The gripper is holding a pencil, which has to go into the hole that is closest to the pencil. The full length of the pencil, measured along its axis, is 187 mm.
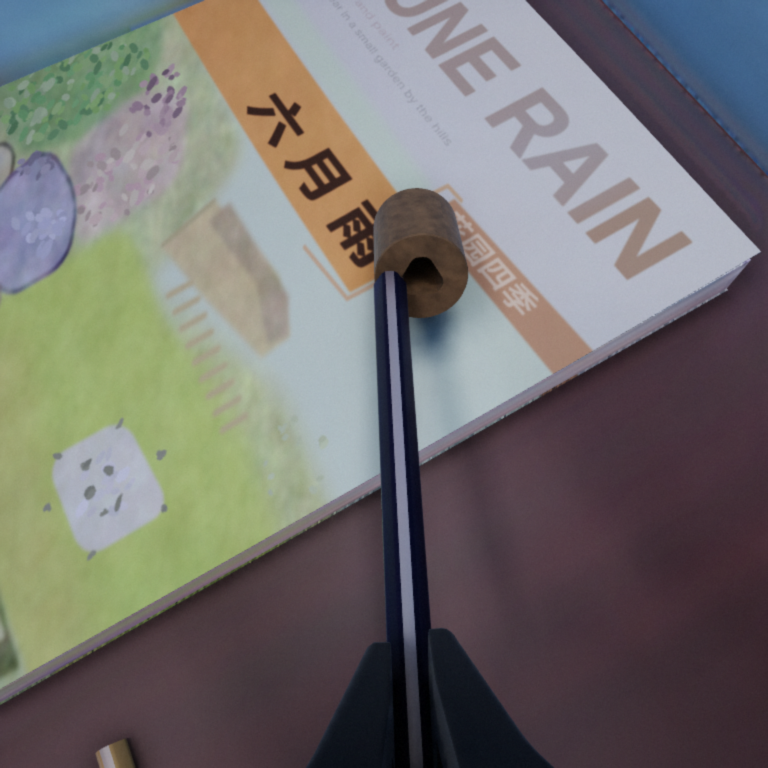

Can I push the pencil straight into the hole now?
No. Swing the pencil's tail end 19° to the near side, pivoting on its leading end. Shift the pencil 6.9 mm right. Then guide it straight in.

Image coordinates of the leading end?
(389, 282)

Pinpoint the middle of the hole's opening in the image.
(421, 278)

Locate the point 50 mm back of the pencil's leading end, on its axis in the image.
(401, 490)

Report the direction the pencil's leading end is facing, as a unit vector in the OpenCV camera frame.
[-0.04, -0.82, 0.57]

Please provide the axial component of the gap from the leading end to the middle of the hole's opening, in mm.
1.2 mm

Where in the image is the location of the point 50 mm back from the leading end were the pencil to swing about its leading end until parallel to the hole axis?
(397, 430)

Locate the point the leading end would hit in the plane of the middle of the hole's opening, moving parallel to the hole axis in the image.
(389, 280)
